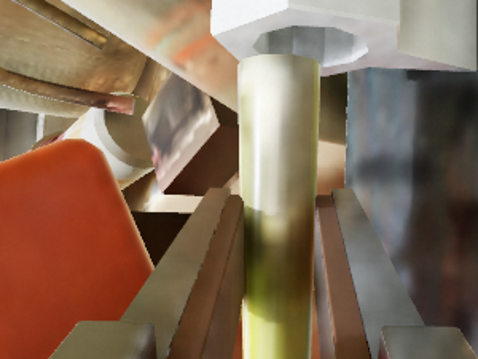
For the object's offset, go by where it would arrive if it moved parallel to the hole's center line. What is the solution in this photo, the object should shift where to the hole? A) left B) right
B
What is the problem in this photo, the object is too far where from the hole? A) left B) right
A
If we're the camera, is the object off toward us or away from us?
away from us
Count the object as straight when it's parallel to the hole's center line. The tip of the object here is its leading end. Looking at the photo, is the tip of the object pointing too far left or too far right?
It's pointing too far left.
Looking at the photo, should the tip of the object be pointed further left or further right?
It should be pointed further right.
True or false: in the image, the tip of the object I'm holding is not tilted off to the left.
False
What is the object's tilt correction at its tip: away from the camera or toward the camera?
The tip needs 4° away from the camera.
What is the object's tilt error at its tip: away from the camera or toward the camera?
The tip is off by 4° toward the camera.
